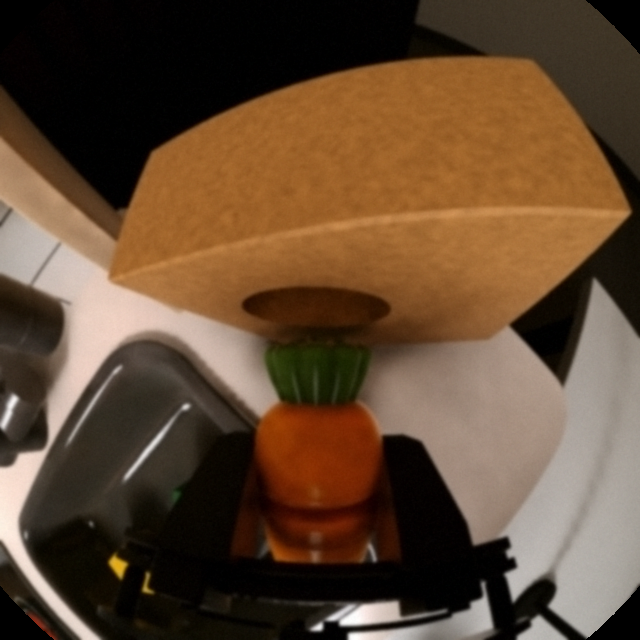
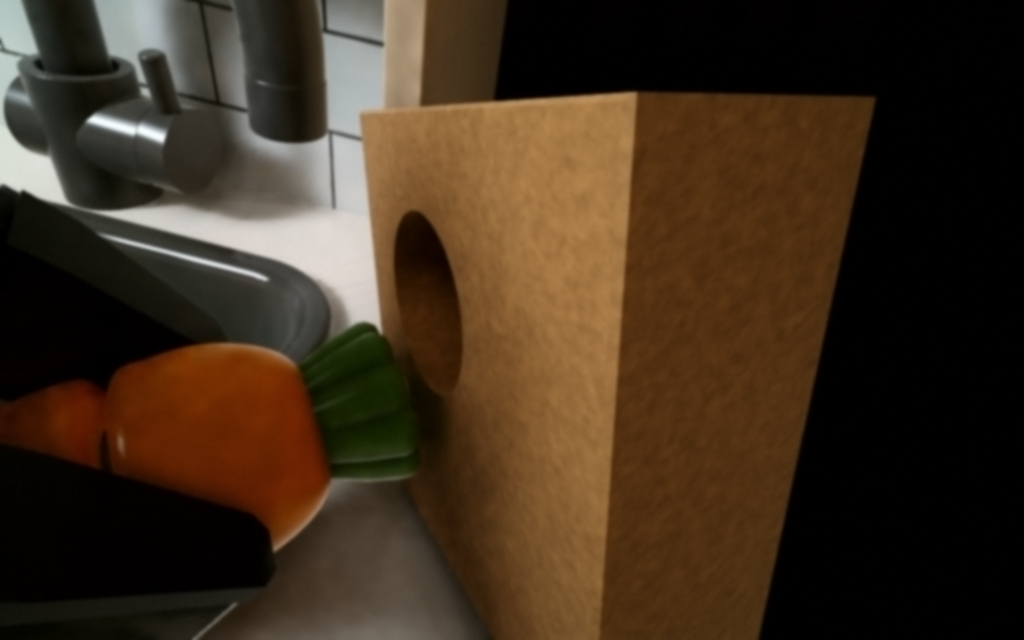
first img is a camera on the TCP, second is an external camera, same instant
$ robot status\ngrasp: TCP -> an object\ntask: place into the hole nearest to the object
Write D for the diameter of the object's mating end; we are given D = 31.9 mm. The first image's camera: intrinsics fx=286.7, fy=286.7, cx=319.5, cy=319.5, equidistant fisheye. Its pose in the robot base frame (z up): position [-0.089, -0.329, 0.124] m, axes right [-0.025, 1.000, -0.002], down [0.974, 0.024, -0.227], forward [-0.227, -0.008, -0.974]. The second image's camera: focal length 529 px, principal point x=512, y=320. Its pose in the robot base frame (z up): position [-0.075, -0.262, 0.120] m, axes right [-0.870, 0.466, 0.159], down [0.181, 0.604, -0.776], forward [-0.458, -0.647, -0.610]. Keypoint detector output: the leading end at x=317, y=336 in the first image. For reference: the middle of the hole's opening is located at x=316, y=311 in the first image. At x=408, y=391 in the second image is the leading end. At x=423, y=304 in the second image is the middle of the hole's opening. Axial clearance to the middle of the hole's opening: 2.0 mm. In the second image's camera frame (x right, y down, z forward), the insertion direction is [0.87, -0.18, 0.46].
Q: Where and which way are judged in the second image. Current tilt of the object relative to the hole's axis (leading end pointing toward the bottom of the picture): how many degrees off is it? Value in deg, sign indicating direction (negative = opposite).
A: -4

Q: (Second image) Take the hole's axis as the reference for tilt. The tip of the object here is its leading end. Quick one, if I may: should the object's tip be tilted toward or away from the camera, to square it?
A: Away

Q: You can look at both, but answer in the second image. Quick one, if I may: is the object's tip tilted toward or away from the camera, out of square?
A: Toward

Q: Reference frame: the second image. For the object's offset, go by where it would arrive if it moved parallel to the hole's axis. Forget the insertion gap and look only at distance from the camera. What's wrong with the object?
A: Too far from the camera.

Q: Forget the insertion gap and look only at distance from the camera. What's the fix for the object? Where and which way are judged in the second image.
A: Move it toward the camera.
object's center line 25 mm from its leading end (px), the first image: x=318, y=422
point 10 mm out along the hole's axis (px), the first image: x=315, y=356
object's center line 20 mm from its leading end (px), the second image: x=304, y=425
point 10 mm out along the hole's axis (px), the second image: x=367, y=314
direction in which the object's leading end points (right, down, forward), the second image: [0.87, -0.26, 0.43]
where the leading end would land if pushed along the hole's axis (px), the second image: x=418, y=388
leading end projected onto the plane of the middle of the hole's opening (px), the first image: x=318, y=330

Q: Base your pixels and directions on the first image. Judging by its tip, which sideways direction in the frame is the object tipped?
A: Left

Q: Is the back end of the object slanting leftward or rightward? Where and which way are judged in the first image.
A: It slants rightward.

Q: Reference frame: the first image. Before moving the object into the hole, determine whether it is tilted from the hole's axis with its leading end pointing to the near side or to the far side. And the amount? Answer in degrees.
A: 4° to the near side
